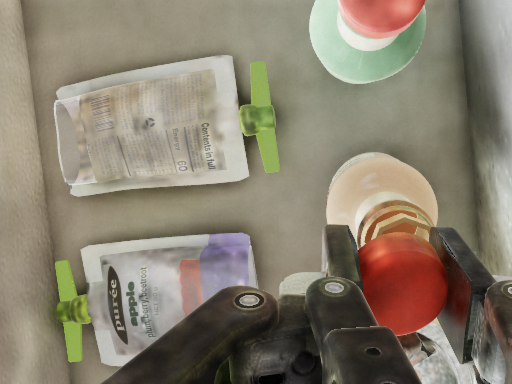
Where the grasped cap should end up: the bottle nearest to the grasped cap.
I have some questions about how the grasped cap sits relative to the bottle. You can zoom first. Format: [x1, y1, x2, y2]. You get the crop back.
[320, 190, 490, 360]
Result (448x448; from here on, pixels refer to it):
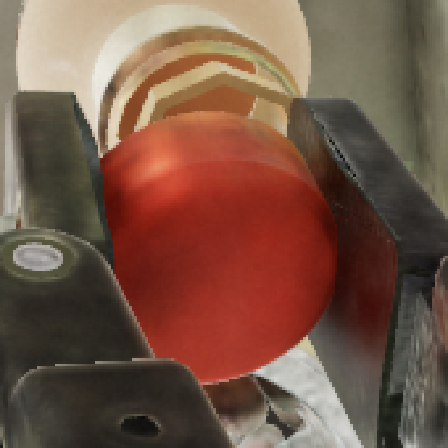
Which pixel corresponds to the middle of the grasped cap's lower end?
[190, 218]
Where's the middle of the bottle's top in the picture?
[226, 162]
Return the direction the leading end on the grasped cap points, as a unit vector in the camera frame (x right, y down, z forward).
[0.01, -0.31, 0.95]
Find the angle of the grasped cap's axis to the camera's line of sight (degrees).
29°
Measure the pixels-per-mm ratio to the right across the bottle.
8.9
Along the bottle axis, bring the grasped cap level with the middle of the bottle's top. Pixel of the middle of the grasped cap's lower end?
[176, 184]
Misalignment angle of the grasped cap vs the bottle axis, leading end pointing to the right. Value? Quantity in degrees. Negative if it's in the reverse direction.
-7
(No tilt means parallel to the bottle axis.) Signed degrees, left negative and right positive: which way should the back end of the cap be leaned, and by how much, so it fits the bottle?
-7°
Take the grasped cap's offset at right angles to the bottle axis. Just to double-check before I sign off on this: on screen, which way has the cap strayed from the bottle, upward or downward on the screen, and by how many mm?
Downward, 2.7 mm
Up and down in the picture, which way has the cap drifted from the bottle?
Down
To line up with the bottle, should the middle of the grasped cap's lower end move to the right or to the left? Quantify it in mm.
right, 5.6 mm
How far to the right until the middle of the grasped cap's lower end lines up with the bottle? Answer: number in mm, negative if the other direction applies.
5.6
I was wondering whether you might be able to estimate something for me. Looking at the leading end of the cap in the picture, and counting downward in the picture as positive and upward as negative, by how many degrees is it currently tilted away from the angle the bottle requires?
-12°
